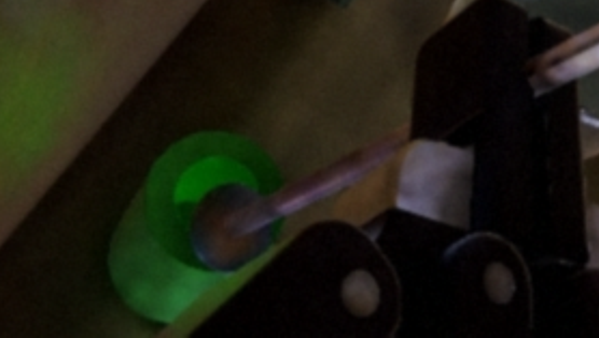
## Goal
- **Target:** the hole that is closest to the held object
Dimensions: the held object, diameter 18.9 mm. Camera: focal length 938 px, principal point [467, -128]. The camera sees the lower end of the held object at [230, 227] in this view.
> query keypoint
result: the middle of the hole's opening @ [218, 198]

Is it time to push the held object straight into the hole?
No. Tilt the held object's back end 8 deg to the left and 6 deg toward the top of the picture, pivoting on its lower end. Shift the held object 2.9 mm to the left and 7.7 mm toward the top of the picture. Then push it straight in.
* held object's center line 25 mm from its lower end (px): [279, 203]
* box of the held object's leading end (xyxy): [188, 184, 269, 273]
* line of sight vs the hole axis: 25 deg
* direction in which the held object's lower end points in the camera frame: [-0.58, 0.46, 0.68]
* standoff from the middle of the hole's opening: 4.4 mm
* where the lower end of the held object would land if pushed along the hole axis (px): [224, 234]
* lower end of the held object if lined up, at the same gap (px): [223, 191]
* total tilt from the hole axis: 10 deg
